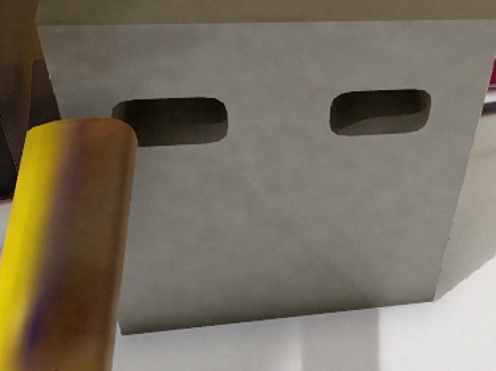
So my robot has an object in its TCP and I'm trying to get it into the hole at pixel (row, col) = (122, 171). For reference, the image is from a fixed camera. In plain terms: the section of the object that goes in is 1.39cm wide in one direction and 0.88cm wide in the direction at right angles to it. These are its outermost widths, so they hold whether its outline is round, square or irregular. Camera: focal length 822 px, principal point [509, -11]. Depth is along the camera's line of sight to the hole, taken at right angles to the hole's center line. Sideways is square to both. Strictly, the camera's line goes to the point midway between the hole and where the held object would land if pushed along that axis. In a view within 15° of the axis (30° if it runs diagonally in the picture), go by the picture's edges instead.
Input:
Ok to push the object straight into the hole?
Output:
Not yet. Swing the object's tail end 8.1° to the near side, pivoting on its leading end. Roll it 2.6° clockwise, as seen from its tail end. Shift the object 11.8 mm right and 6.3 mm to the far side. Then push it straight in.

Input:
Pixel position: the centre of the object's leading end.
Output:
[85, 126]

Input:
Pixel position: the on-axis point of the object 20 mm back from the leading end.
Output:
[64, 261]

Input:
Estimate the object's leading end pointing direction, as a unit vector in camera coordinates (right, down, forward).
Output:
[-0.17, -0.78, 0.60]

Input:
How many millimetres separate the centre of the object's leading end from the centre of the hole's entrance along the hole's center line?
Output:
6.7 mm

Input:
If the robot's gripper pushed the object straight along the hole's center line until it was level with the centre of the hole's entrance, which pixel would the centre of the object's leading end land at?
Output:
[92, 91]

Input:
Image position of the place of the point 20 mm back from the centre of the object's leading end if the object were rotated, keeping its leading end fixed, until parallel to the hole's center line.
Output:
[61, 251]
